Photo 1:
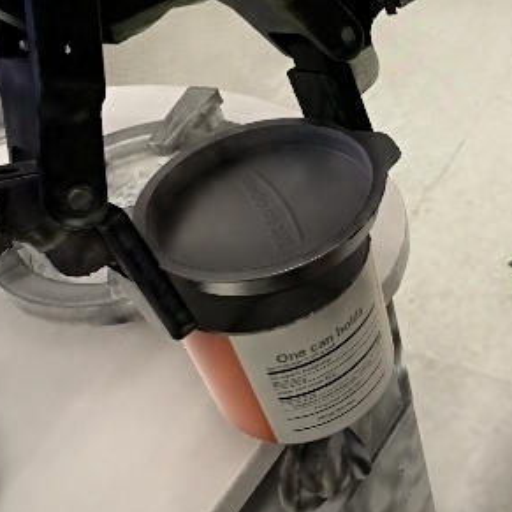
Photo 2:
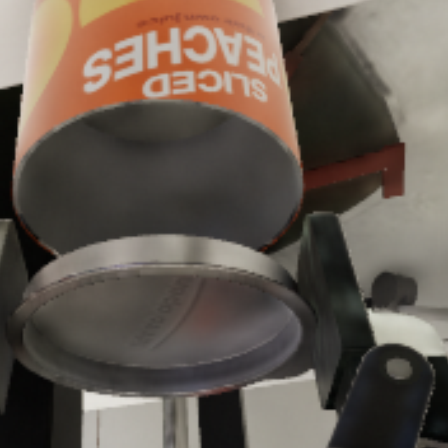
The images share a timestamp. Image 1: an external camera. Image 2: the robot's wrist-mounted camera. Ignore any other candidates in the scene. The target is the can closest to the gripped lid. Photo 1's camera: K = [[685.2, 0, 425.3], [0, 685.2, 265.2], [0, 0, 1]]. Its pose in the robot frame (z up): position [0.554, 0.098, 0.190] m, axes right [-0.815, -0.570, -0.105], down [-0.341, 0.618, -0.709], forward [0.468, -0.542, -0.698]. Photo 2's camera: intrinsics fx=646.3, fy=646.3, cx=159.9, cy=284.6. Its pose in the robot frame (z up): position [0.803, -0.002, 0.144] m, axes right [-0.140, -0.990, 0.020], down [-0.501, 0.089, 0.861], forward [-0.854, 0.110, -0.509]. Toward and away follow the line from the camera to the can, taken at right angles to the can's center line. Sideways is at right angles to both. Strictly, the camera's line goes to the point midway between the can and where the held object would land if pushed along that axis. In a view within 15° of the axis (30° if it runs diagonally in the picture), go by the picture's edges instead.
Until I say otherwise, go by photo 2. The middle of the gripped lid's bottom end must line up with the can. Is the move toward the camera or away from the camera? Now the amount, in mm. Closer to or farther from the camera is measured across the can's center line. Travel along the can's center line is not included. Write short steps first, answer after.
Photo 2: leading end at (161, 312), can at (158, 204)
Photo 1: leading end at (268, 212), can at (264, 253)
Let g be the gap along the axis, d the offset away from photo 2's camera, and s the offset to the right in photo 2
s ≈ 0.1 mm
In photo 2 it looks 23.5 mm out along the axis: 0.79 g + 0.61 d = 23.5
In photo 1 it looks 10.0 mm out along the axis: 0.77 g - 0.58 d + 0.27 s = 10.0
Solving: g = 21.2 mm, d = 11.0 mm
Answer: 11.0 mm toward
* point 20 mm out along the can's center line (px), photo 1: (244, 201)
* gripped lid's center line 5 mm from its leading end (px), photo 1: (263, 197)
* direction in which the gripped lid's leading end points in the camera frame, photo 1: [0.10, 0.70, 0.71]
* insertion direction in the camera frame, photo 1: [0.10, 0.71, 0.70]
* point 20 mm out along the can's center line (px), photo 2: (160, 281)
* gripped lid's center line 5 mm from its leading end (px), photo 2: (162, 332)
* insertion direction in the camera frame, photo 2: [-0.02, -0.86, 0.51]
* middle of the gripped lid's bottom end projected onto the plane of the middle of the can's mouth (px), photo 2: (159, 232)
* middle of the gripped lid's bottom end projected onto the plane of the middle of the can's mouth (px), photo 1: (287, 268)

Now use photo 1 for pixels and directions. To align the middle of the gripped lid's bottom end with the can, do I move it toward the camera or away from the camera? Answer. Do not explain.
away

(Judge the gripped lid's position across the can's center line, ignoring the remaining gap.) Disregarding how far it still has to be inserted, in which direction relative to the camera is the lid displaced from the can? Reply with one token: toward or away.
toward
